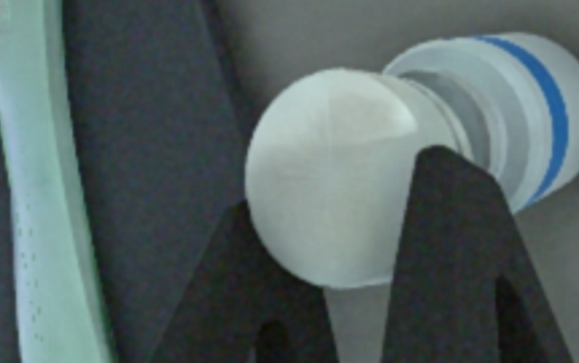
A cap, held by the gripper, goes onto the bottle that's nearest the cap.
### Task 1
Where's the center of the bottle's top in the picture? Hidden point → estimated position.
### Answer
[420, 145]
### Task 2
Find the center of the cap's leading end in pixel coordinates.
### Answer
[379, 178]
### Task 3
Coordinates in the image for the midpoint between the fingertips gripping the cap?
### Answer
[356, 188]
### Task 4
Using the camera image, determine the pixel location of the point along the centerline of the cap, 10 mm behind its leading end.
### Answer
[339, 178]
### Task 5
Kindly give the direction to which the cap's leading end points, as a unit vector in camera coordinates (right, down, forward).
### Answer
[0.50, 0.03, 0.87]
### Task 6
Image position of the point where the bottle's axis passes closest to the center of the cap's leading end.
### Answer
[390, 154]
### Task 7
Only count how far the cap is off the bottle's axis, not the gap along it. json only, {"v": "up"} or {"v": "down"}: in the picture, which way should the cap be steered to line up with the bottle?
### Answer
{"v": "up"}
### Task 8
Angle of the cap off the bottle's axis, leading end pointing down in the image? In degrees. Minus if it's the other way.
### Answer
9.3
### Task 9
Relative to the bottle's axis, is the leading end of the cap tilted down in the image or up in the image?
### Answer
Down
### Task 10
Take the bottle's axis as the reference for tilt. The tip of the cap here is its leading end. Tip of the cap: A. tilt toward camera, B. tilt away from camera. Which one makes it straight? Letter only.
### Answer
A
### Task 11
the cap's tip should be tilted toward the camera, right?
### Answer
yes
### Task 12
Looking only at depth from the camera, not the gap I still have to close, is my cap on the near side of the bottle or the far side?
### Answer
It's on the far side.
